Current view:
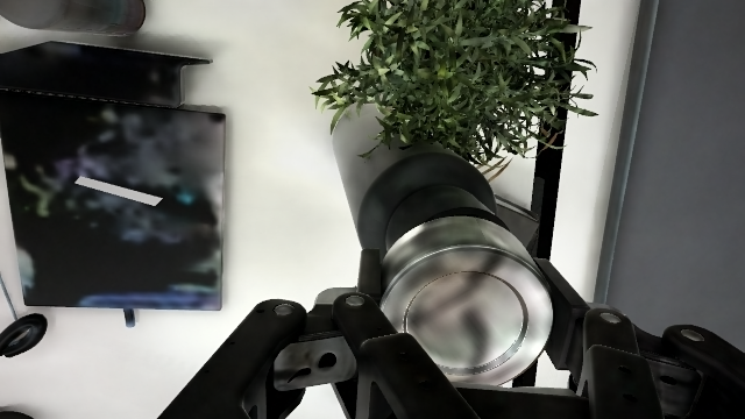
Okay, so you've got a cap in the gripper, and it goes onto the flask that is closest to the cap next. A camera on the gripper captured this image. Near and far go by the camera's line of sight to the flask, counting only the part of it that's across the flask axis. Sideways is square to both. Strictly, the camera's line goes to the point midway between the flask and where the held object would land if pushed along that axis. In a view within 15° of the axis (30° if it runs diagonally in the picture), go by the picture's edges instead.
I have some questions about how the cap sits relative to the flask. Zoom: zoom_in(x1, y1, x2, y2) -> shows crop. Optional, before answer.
zoom_in(310, 129, 600, 419)
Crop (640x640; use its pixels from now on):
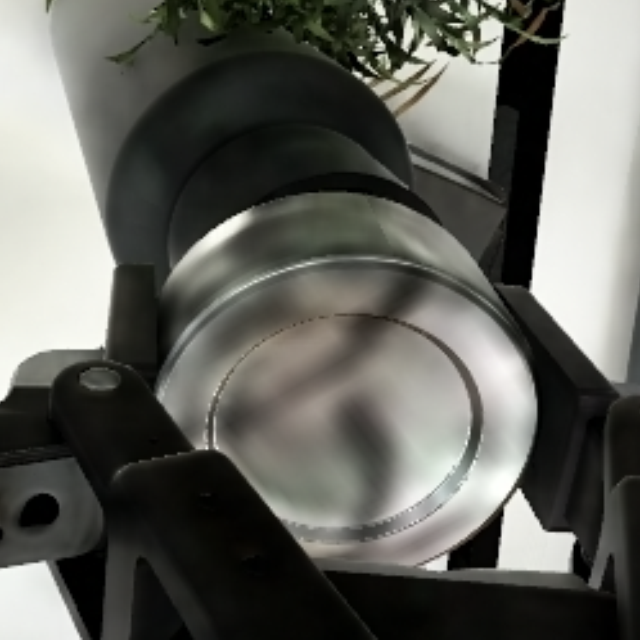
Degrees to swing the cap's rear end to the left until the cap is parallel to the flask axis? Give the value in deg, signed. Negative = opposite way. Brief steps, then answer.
Leading end at [319, 350]
20 mm back along its center line: [340, 423]
If it were straight, that would be at [363, 419]
The difference has a component of 21.3 px to the left
At about 6.87 px/mm, that's 21.3 / 6.87 = 3.1 mm
Its rear end leans asin(3.1 / 20) = 9° that way, so its leading end points to the right
=> -9
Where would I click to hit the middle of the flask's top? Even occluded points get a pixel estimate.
[328, 299]
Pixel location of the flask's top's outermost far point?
[390, 391]
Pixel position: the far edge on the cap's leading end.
[400, 470]
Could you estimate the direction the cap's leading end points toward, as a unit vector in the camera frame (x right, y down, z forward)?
[0.02, -0.37, 0.93]
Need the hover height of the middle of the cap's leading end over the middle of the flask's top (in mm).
17.4 mm
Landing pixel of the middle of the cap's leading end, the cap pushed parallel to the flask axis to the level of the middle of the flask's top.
[288, 302]
